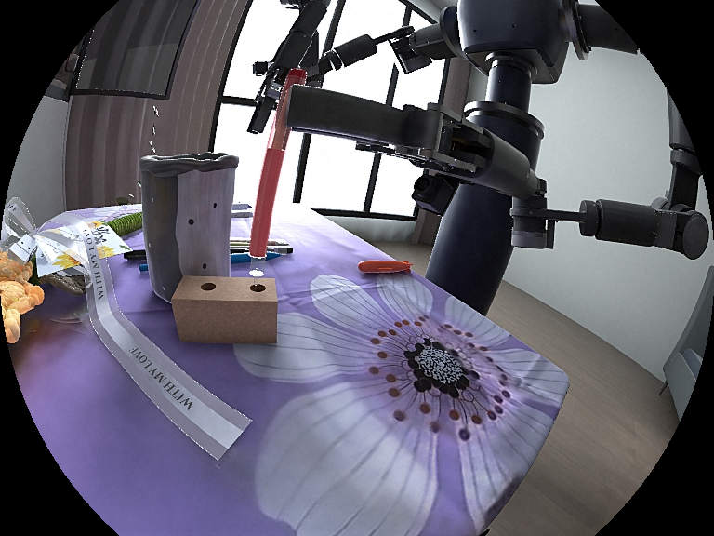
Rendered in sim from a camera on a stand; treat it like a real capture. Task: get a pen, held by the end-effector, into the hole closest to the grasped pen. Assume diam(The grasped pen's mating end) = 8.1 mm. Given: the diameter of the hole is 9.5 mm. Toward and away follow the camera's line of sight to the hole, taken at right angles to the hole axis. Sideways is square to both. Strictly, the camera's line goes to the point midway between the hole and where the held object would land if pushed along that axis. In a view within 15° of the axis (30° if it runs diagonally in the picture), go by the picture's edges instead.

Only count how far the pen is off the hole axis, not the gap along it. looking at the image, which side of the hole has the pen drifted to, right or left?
left
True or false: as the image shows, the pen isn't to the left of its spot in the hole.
False
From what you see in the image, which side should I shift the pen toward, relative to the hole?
The right
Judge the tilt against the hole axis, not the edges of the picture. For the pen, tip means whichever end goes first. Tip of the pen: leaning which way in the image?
Left
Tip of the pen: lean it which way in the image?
Right
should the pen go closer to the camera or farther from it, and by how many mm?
closer to the camera, 3 mm
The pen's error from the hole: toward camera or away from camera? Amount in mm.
Away from camera, 3 mm.
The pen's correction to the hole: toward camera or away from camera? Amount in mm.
Toward camera, 3 mm.
